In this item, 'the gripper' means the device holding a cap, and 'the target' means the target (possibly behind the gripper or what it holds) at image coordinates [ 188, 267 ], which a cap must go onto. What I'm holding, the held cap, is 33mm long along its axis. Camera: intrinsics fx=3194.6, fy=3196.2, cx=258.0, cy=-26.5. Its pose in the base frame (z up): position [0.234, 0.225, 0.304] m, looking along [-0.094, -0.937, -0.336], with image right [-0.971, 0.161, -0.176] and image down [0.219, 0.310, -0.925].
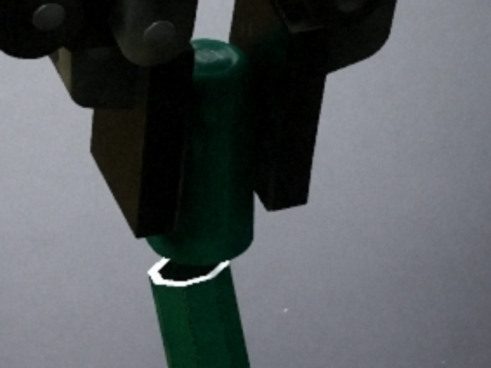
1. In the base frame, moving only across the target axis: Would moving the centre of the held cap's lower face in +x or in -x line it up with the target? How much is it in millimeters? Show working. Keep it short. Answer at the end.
Move right ≈ -2.6 mm, along [-1.00, 0.06, 0.00]
Move away from the camera ≈ -0.3 mm, along [-0.06, -1.00, 0.00]
x: -2.6 × -1.0 + -0.3 × -0.06 = 2.6 mm
=> +x, 2.6 mm

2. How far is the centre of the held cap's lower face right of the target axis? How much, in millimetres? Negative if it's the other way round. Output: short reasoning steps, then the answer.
Lower end at [198, 234], target at [188, 267]
Gap along the axis ≈ 5.1 mm
Pushed straight on, it lands at [204, 263]
Its miss has a component of 16.3 px right
Scale that way ≈ 6.36 px/mm
Offset = 16.3 / 6.36 = 2.6 mm
=> 2.6

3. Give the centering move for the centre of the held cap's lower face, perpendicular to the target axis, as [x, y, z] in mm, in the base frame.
[2.6, 0.2, 0.0]

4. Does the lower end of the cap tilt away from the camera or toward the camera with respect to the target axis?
away

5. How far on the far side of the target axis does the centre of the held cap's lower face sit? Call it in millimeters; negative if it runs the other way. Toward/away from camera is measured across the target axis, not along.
0.3

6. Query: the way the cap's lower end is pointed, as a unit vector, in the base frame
[0.17, -0.24, -0.96]
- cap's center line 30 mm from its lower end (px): [204, 74]
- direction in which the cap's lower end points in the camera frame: [-0.04, 0.85, 0.53]
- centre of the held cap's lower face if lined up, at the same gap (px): [182, 238]
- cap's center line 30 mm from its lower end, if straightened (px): [162, 58]
